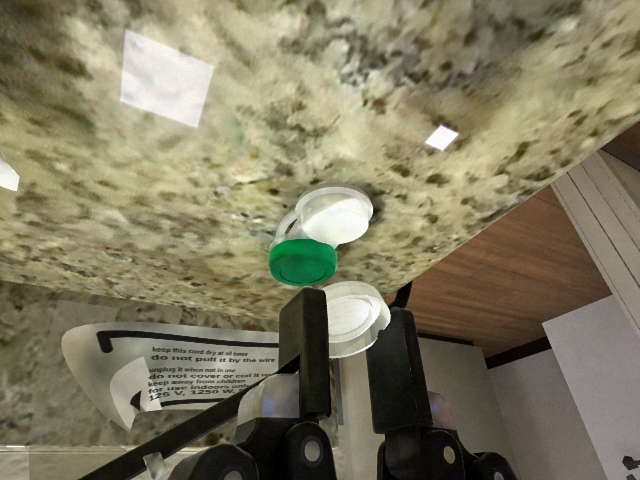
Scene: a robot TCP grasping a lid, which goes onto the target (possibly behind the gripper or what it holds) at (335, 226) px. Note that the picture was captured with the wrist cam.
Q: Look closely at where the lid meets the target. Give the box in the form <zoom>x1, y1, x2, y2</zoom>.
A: <zoom>210, 160, 420, 370</zoom>
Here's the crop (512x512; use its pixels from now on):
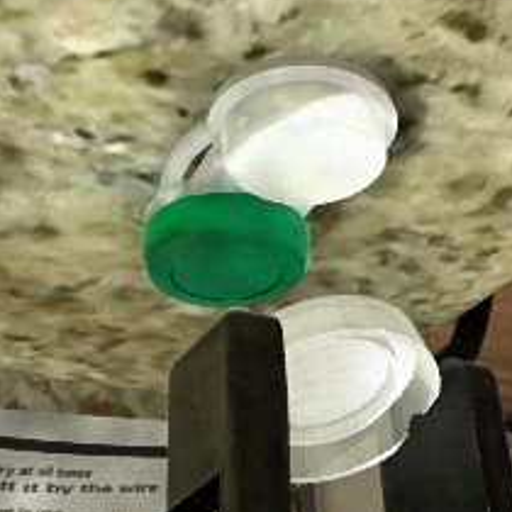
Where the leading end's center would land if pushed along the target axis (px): [302, 183]
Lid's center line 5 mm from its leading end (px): [327, 399]
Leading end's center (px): [318, 373]
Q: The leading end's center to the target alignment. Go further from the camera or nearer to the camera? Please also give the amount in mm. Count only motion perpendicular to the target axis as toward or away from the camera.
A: 5.6 mm nearer
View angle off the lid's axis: 51°
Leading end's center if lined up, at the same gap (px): [322, 356]
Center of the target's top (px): [305, 163]
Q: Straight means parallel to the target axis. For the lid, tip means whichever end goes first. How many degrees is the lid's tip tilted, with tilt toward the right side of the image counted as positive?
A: -11°
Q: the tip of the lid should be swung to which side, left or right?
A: right
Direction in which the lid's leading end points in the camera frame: [-0.20, -0.59, 0.78]
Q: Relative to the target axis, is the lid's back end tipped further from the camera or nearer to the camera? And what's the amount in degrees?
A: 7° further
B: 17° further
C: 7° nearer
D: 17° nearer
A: D
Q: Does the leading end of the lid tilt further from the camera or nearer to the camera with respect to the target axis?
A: Further
